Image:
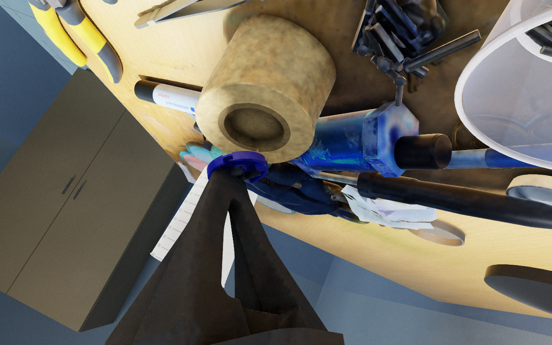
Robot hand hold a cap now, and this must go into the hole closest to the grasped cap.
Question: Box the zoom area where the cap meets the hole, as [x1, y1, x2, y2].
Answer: [200, 60, 330, 190]
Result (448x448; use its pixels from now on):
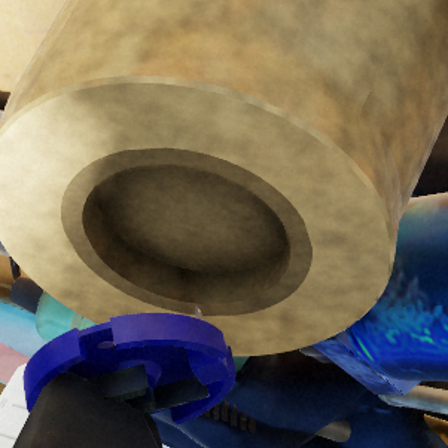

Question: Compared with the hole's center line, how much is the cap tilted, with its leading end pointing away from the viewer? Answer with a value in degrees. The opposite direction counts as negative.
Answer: -1

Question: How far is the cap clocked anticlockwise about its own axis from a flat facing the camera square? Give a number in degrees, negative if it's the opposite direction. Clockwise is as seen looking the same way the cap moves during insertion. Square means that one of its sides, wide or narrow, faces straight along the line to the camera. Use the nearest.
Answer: 14

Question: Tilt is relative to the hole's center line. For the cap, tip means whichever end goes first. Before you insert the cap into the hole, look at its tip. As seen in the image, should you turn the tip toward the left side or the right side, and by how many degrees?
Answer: The right side, 22 degrees
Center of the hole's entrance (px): (186, 239)
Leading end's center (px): (122, 334)
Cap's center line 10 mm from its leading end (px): (134, 401)
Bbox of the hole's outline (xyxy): [82, 164, 290, 303]
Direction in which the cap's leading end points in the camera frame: [-0.21, -0.88, 0.43]
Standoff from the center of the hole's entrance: 17.5 mm
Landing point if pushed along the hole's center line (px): (150, 234)
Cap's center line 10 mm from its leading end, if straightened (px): (104, 397)
